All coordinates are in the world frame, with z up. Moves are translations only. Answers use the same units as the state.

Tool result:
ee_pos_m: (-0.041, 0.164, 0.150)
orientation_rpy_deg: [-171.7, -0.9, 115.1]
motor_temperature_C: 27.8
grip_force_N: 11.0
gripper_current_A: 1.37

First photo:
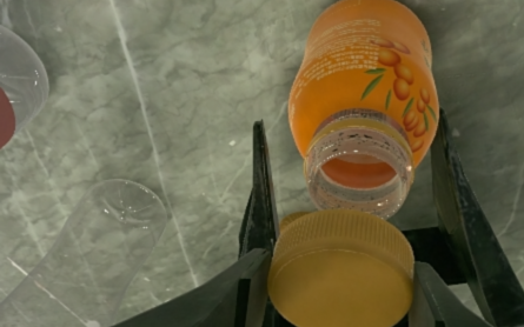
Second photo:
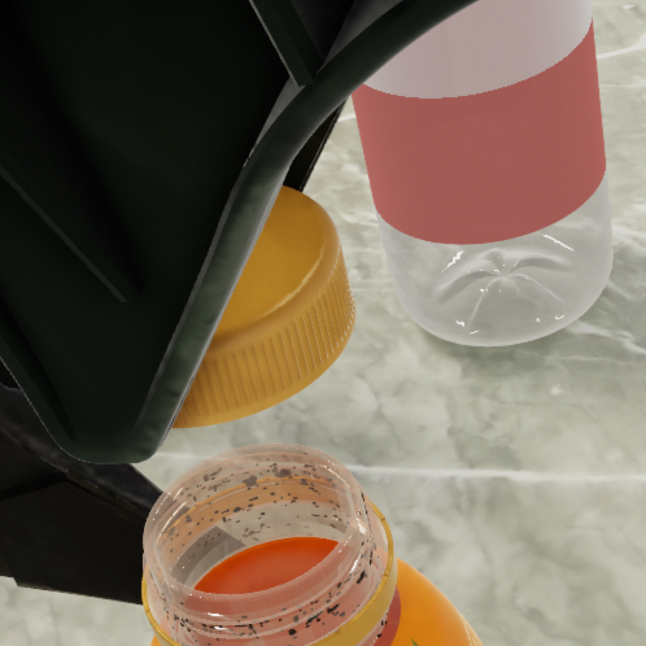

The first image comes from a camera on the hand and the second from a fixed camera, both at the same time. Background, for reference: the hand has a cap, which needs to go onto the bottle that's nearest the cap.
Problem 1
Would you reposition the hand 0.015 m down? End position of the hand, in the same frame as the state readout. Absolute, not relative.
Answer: (-0.041, 0.164, 0.135)
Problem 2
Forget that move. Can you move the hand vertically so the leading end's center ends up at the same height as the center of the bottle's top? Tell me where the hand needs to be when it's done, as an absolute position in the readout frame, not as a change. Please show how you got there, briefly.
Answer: Now at (-0.041, 0.164, 0.150)
Move by (0.000, 0.000, -0.034)
x: -0.041 + 0.000 = -0.041
y: 0.164 + 0.000 = 0.164
z: 0.150 - 0.034 = 0.116
Answer: (-0.041, 0.164, 0.116)
